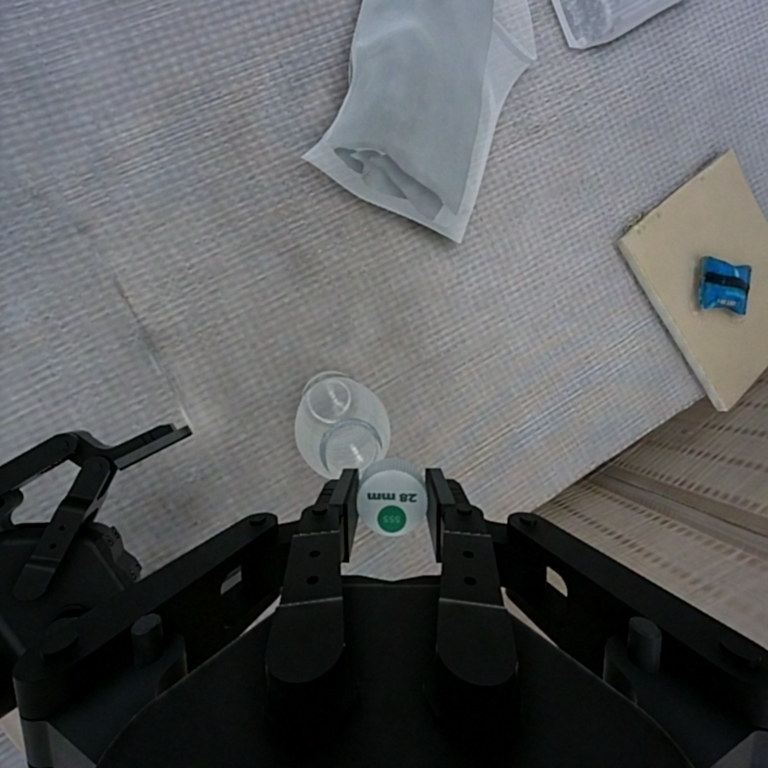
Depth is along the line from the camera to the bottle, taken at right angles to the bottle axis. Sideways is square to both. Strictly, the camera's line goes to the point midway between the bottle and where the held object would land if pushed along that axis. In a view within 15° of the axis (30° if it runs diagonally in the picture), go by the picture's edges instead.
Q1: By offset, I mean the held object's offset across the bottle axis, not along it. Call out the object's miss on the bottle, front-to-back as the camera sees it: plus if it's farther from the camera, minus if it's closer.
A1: +20.2 mm
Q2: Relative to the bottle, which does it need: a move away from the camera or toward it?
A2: toward
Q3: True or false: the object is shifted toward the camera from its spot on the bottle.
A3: False
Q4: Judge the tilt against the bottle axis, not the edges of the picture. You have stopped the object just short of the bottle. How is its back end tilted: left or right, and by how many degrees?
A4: Left, 13°
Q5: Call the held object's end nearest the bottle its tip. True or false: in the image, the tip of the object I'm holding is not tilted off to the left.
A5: True
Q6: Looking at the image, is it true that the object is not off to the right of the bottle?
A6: No
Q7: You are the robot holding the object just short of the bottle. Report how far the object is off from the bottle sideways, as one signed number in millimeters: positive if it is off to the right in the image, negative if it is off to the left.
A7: +7.5 mm
